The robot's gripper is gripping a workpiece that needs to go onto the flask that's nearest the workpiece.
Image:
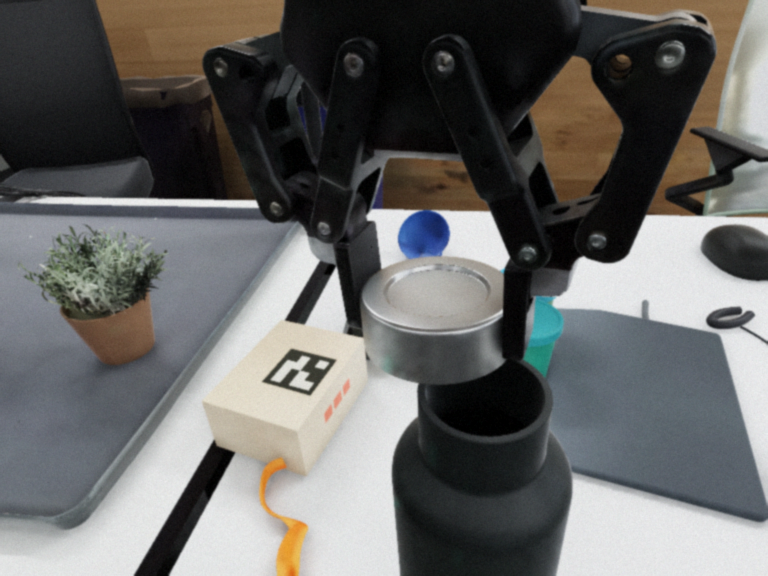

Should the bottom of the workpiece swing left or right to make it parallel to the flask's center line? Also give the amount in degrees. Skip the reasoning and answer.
Left, 1 deg
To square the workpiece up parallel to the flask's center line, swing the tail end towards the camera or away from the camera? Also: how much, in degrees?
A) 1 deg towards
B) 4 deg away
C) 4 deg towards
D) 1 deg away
C
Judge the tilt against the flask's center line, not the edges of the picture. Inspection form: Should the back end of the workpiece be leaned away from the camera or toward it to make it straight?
The back end should be leaned 4° toward the camera.
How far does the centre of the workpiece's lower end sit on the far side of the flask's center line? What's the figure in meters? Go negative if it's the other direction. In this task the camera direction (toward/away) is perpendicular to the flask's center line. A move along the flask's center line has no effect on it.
0.016
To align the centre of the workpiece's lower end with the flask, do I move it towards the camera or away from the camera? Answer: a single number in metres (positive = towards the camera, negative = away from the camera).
0.016
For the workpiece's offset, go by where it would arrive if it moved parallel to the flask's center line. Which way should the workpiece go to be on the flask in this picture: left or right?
right
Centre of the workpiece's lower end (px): (437, 338)
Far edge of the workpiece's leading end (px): (441, 300)
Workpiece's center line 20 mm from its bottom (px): (436, 292)
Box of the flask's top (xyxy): [416, 347, 552, 443]
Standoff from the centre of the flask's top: 0.011 m
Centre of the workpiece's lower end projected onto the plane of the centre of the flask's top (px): (438, 360)
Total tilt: 4 deg
